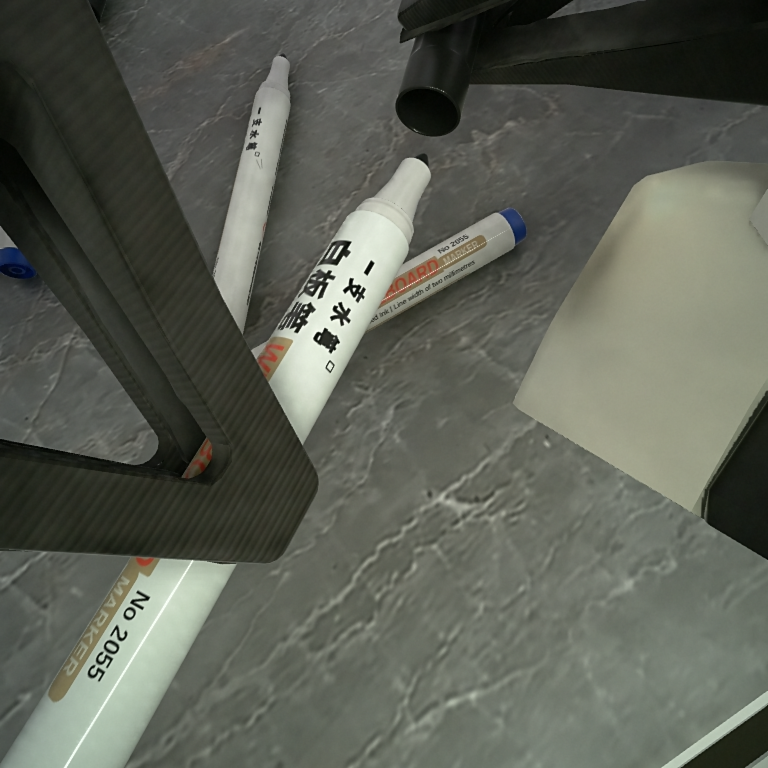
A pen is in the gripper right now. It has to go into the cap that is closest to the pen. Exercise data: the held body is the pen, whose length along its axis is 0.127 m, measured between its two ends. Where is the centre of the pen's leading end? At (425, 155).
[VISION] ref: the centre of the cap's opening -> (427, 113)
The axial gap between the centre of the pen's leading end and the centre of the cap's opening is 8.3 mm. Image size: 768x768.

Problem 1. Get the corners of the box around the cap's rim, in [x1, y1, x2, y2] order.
[399, 89, 456, 134]
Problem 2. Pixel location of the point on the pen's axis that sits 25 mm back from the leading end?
(374, 241)
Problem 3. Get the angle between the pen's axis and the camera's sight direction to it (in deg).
46
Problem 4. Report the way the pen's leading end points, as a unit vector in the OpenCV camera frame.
[0.42, -0.82, 0.38]
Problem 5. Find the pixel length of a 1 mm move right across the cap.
4.8
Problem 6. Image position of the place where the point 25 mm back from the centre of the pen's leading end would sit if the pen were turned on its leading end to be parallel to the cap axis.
(397, 259)
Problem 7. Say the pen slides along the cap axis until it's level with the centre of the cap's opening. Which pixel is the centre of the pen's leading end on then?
(433, 123)
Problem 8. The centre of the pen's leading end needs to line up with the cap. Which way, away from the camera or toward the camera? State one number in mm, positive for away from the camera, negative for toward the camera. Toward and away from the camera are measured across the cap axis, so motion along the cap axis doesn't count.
-2.3
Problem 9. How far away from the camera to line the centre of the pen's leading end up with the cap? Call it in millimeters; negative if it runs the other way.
-2.3
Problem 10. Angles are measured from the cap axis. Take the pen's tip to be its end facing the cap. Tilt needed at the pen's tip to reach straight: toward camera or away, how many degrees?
Toward, 7°
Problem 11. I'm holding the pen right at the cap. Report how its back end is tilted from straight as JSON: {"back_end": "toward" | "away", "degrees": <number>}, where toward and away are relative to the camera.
{"back_end": "toward", "degrees": 7}
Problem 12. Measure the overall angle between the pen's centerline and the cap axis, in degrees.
14
